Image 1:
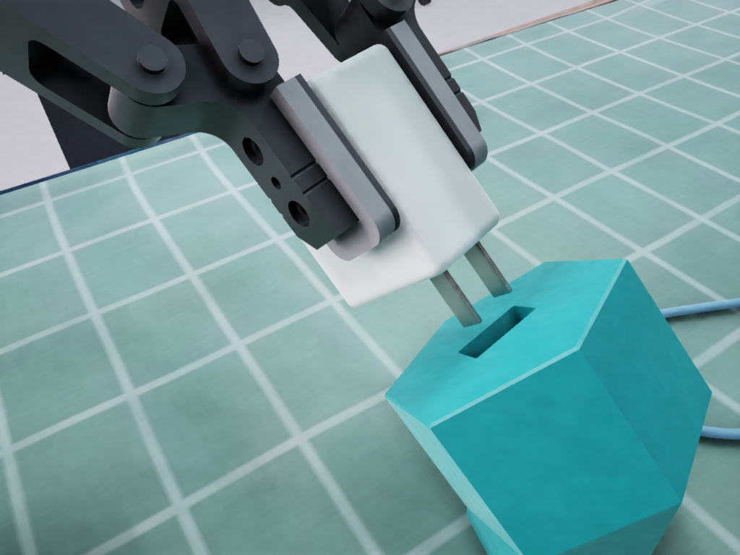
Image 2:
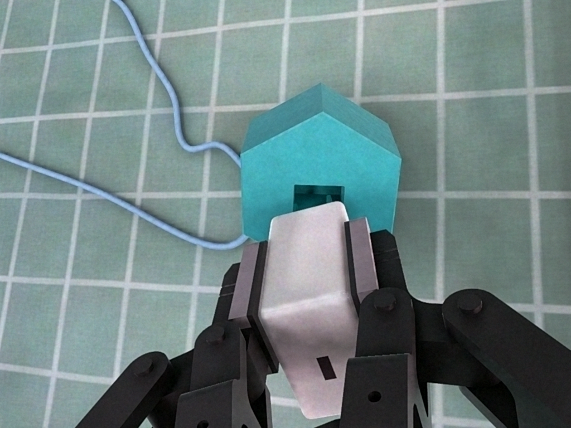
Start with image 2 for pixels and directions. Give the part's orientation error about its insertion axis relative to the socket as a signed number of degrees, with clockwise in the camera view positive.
-19°

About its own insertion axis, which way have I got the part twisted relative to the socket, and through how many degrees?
Counterclockwise, through 19 degrees.

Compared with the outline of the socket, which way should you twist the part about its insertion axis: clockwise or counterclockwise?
Twist it clockwise.

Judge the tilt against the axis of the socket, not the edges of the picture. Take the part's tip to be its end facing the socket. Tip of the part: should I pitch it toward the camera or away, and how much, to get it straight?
Away, 3°

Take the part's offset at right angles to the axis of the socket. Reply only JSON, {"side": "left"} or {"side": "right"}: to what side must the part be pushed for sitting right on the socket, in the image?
{"side": "right"}

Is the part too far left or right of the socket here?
left

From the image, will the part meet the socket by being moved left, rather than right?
No
